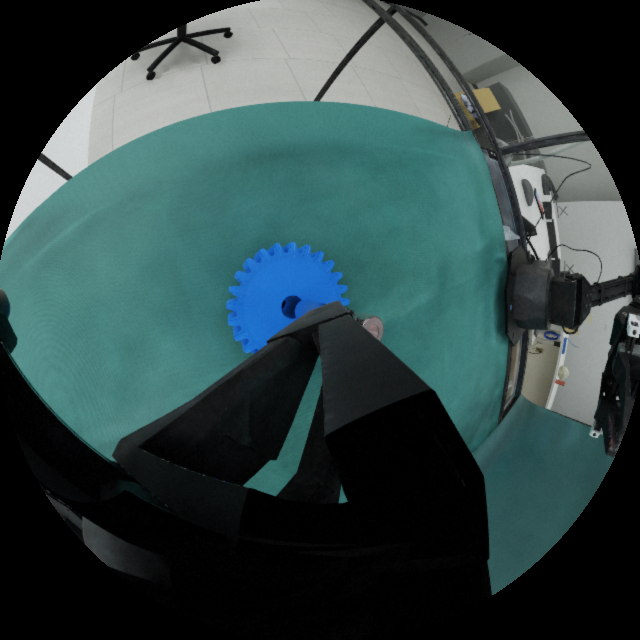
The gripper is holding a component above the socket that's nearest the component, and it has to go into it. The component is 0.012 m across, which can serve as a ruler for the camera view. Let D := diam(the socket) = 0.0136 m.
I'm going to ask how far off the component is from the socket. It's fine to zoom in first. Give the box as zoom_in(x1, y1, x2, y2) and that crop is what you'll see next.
zoom_in(250, 250, 350, 350)
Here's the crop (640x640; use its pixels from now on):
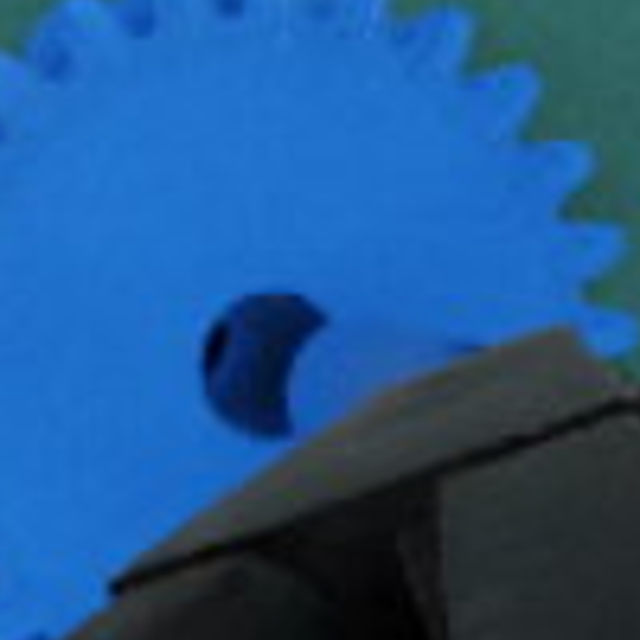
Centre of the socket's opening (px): (274,367)
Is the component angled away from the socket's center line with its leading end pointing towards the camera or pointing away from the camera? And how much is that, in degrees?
Can't tell exactly from this view: probably between 30° towards and 11° away. A closer look or another angle would help.
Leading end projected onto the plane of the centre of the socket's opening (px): (275,364)
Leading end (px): (349,389)
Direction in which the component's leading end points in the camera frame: [-0.53, -0.19, 0.83]
